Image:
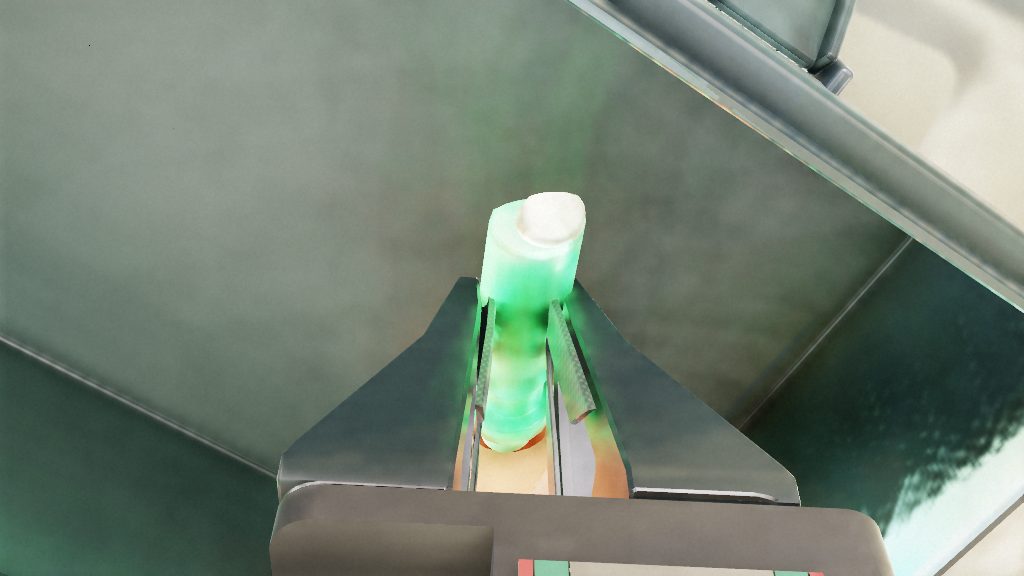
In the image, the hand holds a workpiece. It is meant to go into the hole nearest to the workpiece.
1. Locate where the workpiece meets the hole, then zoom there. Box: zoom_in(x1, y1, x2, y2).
zoom_in(310, 106, 780, 576)
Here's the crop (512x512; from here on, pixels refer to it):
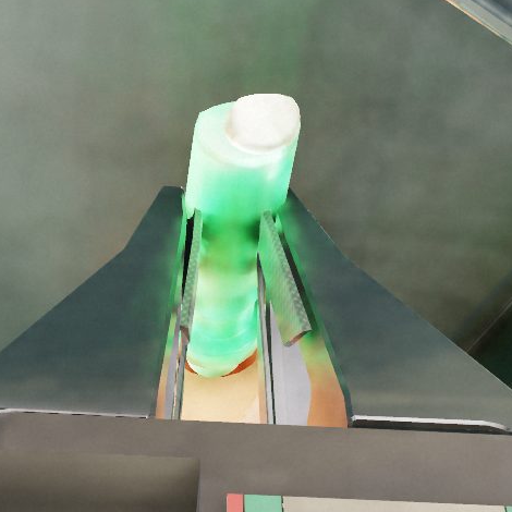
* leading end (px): [214, 353]
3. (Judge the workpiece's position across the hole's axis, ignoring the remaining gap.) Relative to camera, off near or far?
Near
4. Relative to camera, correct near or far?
Far
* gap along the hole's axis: 0.0015 m
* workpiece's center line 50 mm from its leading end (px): [230, 248]
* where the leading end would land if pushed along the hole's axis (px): [214, 357]
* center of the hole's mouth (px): [216, 341]
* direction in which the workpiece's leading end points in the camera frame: [-0.06, 0.49, 0.87]
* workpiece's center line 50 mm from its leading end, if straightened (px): [232, 186]
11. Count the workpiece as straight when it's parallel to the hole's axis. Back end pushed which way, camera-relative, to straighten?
Away from the camera.
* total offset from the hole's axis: 0.0044 m
